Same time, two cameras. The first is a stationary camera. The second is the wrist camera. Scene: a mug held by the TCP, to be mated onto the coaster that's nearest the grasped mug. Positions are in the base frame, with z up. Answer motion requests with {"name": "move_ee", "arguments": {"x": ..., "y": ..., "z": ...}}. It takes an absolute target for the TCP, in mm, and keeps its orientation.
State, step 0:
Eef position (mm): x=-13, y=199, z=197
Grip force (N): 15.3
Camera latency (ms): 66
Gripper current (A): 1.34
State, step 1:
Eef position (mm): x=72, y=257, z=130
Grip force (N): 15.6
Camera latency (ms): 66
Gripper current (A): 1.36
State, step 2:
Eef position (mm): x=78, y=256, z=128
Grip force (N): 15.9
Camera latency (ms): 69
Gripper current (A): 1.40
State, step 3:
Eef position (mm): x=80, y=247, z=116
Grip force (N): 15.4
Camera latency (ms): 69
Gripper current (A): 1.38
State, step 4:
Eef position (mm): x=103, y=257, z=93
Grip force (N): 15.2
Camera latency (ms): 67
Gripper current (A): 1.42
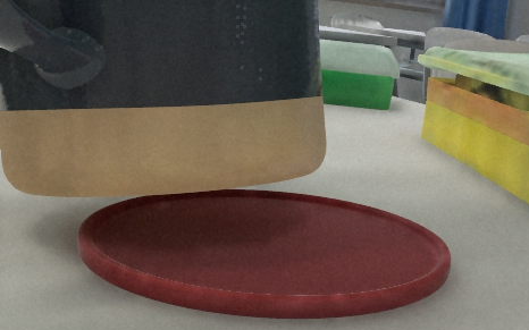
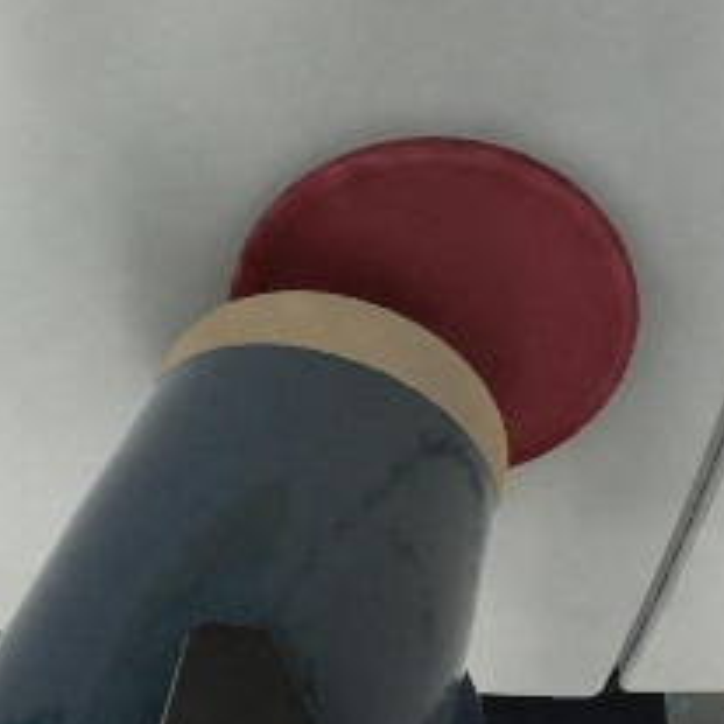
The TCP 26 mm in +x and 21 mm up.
{"name": "move_ee", "arguments": {"x": 129, "y": 257, "z": 114}}
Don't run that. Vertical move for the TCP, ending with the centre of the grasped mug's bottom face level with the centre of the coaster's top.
{"name": "move_ee", "arguments": {"x": 103, "y": 257, "z": 84}}
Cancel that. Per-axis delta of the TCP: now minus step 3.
x=23, y=10, z=-23
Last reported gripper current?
1.42 A
